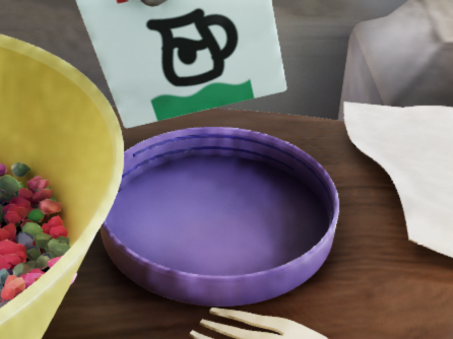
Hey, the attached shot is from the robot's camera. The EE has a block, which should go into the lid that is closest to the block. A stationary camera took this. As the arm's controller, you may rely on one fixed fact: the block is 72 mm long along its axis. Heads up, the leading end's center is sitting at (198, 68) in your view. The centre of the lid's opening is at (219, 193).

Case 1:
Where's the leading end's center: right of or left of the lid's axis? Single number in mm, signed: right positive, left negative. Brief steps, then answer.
Leading end at (198, 68), lid at (219, 193)
Gap along the axis ≈ 57.9 mm
Pushed straight in, it lands at (199, 204)
Its miss has a component of 20.3 px left
Scale that way ≈ 2.6 px/mm
Offset = 20.3 / 2.6 = 7.8 mm
Answer: -7.8
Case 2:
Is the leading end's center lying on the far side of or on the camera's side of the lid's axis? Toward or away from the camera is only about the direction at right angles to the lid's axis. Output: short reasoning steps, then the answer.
Leading end at (198, 68), lid at (219, 193)
Gap along the axis ≈ 57.9 mm
Pushed straight in, it lands at (199, 204)
Its miss has a component of 11.8 px towards the camera
Scale that way ≈ 1.62 px/mm
Offset = 11.8 / 1.62 = 7.3 mm
Answer: camera's side
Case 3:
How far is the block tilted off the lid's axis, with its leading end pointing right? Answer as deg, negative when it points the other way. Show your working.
Leading end at (198, 68)
20 mm back along its center line: (182, 13)
If it were straight, that would be at (197, 10)
The difference has a component of 14.9 px left
At about 3.25 px/mm, that's 14.9 / 3.25 = 4.6 mm
Its rear end leans asin(4.6 / 20) = 13° that way, so its leading end points right
Answer: 13
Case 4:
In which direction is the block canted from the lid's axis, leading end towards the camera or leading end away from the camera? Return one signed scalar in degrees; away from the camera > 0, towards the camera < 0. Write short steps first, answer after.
Leading end at (198, 68)
20 mm back along its center line: (182, 13)
If it were straight, that would be at (197, 10)
The difference has a component of 1.2 px towards the camera
At about 1.42 px/mm, that's 1.2 / 1.42 = 0.8 mm
Its rear end leans asin(0.8 / 20) = 2° that way, so its leading end points away from the camera
Answer: 2
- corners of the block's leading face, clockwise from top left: (120, 48), (261, 15), (287, 92), (123, 131)
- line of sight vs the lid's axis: 52 degrees
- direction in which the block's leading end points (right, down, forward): [0.15, 0.69, 0.71]
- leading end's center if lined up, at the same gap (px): (221, 58)
